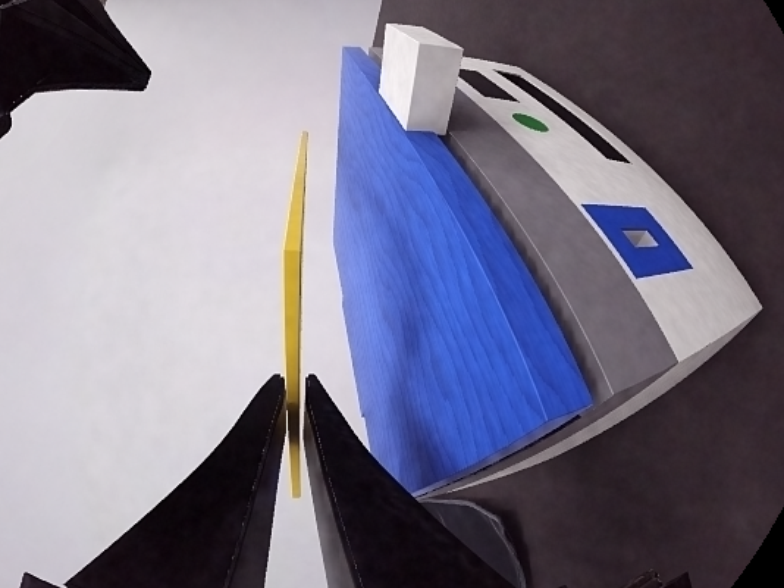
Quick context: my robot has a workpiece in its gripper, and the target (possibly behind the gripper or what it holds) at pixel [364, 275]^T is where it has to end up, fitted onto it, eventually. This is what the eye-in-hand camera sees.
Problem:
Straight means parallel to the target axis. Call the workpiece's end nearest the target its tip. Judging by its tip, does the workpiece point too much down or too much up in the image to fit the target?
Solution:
down
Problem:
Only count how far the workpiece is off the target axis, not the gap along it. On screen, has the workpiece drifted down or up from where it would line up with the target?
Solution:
Down
